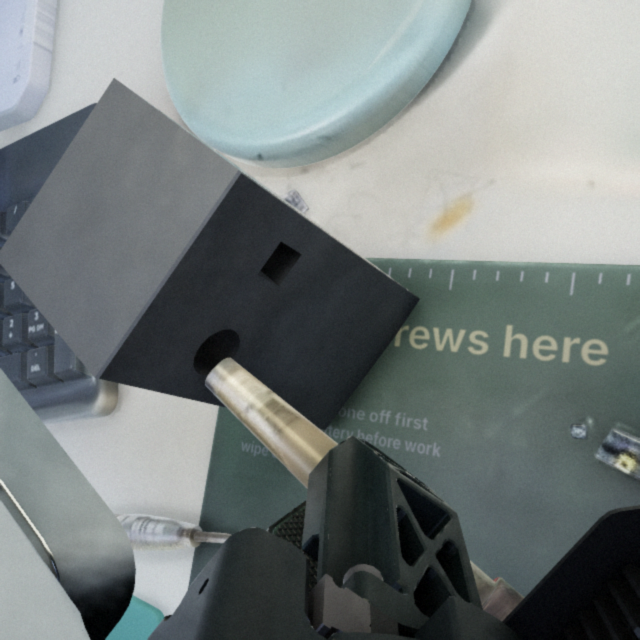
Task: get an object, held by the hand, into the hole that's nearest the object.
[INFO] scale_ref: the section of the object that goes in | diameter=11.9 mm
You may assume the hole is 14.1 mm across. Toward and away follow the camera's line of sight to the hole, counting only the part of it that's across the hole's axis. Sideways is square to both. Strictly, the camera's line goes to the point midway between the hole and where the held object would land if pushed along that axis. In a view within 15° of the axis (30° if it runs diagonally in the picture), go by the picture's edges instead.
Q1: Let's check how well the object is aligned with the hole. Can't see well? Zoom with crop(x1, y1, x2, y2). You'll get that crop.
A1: crop(120, 240, 380, 500)
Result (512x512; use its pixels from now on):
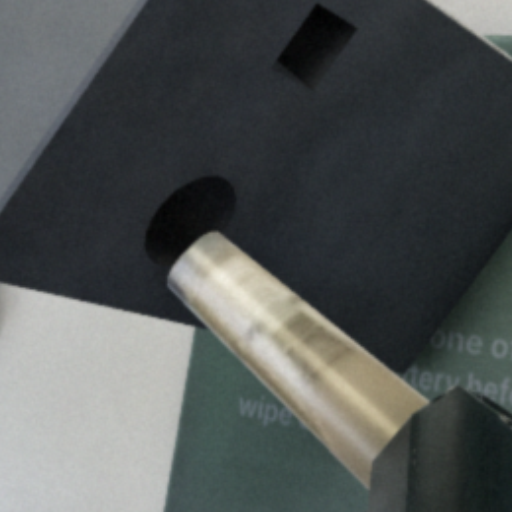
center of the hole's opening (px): [191, 221]
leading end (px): [191, 258]
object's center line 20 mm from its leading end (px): [311, 366]
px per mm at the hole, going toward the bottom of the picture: 7.9
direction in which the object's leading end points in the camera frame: [-0.74, -0.63, 0.23]
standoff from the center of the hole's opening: 7.5 mm
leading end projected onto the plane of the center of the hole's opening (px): [157, 223]

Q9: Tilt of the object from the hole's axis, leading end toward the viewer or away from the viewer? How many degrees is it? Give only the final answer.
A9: 18.3° toward

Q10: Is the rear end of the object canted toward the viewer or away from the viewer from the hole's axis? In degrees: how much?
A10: 18.3° away

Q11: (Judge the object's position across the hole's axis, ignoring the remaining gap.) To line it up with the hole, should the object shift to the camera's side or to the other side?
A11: the other side

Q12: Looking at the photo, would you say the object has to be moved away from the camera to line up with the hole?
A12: Yes

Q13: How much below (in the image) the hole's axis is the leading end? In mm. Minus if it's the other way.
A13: 3.2

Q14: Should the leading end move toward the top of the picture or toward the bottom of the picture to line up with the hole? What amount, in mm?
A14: 3.2 mm up
